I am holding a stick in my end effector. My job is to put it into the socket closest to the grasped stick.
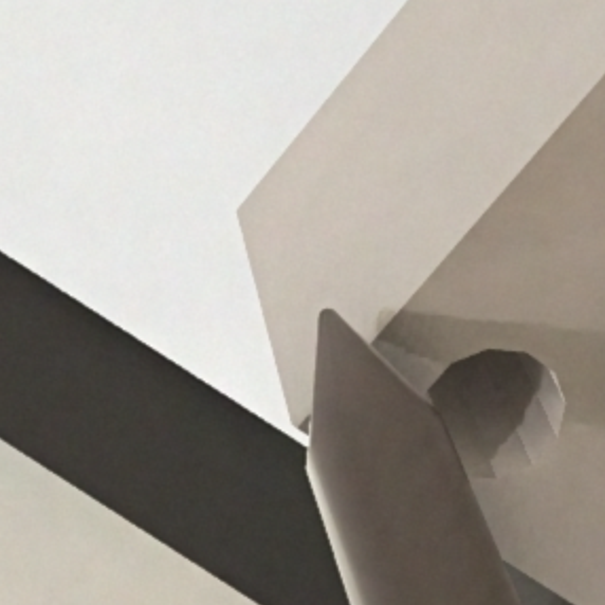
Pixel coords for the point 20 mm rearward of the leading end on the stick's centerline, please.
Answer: (401, 511)
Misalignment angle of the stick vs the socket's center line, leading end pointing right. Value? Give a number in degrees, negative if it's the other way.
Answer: -1
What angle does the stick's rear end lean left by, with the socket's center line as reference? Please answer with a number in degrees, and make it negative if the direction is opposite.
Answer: -1
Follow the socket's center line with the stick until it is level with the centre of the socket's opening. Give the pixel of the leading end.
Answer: (325, 309)
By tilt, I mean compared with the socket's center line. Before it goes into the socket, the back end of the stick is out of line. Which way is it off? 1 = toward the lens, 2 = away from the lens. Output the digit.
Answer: 2
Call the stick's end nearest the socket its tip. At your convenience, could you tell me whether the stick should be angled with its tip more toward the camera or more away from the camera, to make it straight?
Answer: Away
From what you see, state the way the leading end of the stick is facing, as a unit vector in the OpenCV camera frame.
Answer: [-0.31, -0.66, 0.68]
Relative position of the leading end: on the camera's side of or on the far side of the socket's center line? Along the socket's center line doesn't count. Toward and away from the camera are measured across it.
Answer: camera's side
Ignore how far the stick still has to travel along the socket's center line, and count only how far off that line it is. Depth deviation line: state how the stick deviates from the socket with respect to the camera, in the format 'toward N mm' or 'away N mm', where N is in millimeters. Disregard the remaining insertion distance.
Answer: toward 11 mm
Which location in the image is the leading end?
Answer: (326, 312)
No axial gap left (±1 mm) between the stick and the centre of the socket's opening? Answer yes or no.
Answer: yes
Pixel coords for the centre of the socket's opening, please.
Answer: (492, 415)
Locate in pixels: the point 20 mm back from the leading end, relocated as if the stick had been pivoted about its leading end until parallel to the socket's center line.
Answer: (380, 481)
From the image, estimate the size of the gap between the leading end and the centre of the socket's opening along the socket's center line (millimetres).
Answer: 1 mm
